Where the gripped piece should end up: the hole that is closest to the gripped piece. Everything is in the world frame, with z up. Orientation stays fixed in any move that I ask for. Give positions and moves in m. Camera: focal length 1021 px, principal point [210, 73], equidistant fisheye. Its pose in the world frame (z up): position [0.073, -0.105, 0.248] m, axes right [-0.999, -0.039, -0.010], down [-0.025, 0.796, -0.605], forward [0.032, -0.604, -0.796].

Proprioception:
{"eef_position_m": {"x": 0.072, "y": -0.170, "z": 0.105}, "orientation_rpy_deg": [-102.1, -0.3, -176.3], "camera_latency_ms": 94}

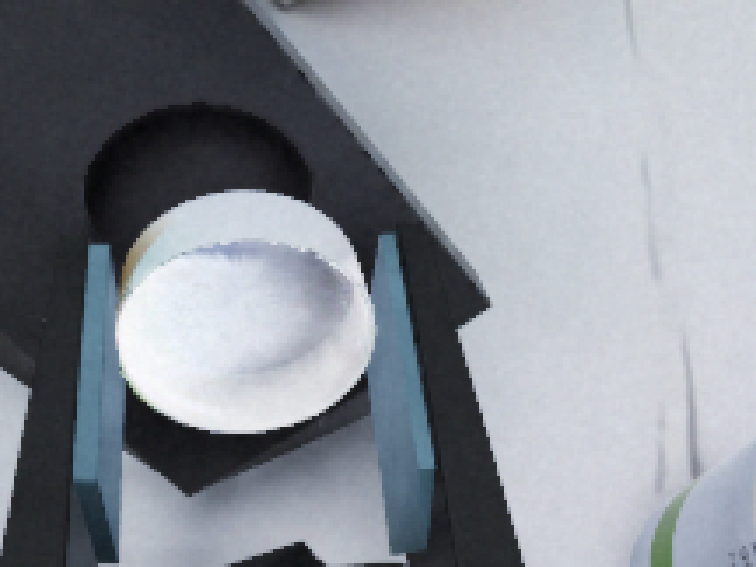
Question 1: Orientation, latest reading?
[-102.1, -0.3, -176.3]
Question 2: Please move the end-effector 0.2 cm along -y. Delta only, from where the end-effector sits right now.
{"x": 0.000, "y": -0.002, "z": 0.000}
